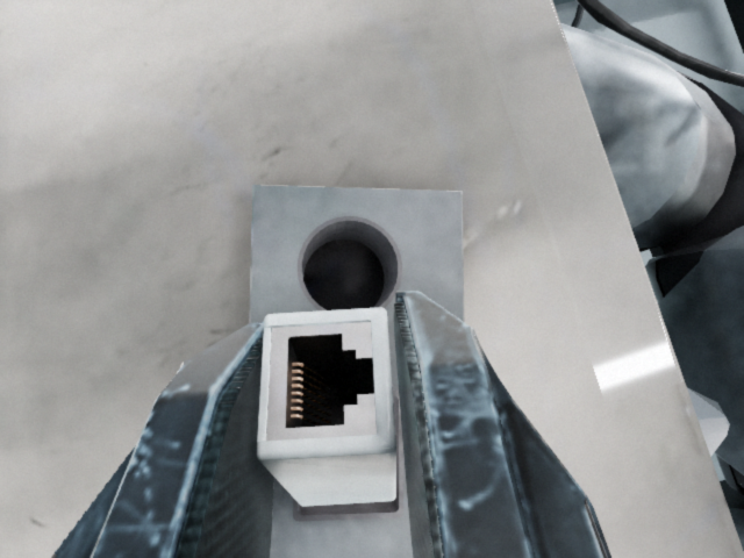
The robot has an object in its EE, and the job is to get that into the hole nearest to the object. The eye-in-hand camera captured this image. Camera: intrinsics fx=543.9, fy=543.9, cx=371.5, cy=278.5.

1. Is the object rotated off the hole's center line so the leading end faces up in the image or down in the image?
Down
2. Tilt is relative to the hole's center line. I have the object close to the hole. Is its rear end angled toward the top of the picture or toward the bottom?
Top
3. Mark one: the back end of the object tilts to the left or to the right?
left
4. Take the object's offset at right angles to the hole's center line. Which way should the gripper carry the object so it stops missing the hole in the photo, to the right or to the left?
It should carry it to the right.
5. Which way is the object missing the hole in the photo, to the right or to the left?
It's missing it to the left.
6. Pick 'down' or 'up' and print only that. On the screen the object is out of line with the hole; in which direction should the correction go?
down
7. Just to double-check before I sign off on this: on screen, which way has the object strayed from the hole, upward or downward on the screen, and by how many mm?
Upward, 3 mm
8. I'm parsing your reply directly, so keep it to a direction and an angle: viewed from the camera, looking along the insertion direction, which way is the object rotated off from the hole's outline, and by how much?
counterclockwise 2°
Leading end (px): (346, 447)
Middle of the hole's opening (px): (349, 454)
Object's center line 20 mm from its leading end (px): (336, 413)
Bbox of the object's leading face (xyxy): [299, 392, 396, 507]
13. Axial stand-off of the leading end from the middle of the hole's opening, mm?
Hard to tell from nearly end-on: about 0 to 12 mm. A side view would settle it.
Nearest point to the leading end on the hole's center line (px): (352, 462)
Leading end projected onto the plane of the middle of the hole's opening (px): (344, 439)
